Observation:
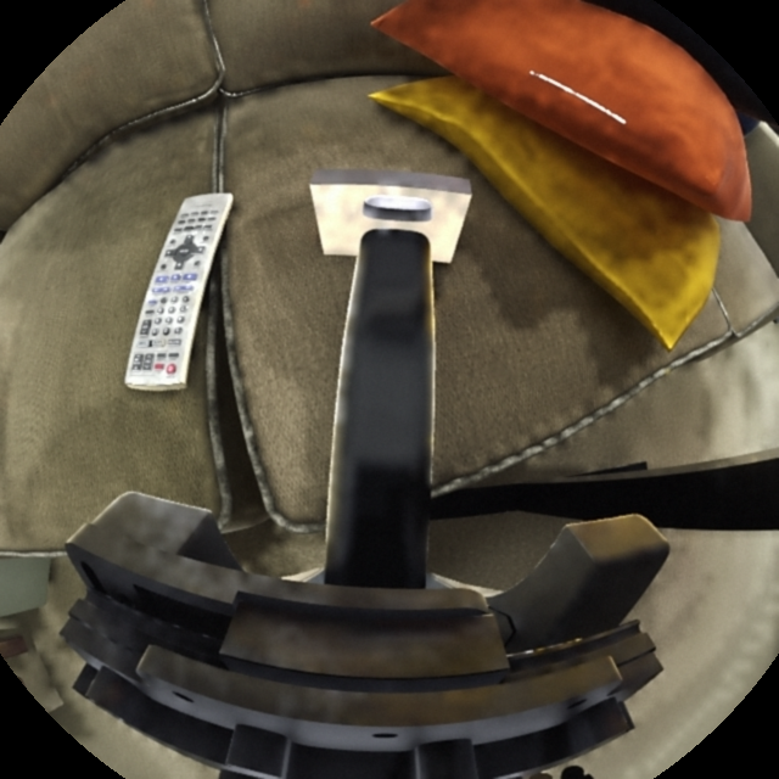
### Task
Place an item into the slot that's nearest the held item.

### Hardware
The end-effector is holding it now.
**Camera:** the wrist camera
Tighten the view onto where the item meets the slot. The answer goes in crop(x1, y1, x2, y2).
crop(250, 180, 690, 620)
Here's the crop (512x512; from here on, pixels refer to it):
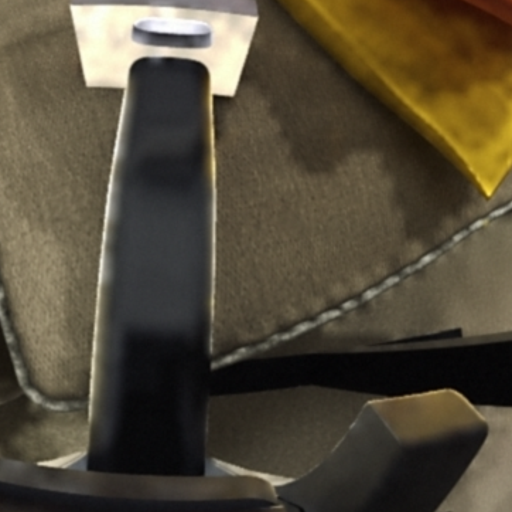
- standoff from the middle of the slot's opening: 17 mm
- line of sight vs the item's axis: 49°
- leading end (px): [170, 65]

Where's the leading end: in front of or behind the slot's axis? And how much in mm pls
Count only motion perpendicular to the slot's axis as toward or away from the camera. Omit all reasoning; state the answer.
behind, 7 mm

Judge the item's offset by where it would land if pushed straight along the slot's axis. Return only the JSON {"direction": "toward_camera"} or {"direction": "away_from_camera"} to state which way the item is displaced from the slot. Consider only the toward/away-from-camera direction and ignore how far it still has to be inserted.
{"direction": "away_from_camera"}
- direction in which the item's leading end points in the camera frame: [0.06, -0.97, 0.25]
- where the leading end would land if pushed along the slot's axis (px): [171, 43]
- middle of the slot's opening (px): [172, 33]
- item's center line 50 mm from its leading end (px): [165, 146]

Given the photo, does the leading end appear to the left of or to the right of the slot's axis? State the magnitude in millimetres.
0 mm

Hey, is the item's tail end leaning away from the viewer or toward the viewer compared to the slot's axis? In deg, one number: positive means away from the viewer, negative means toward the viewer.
+1
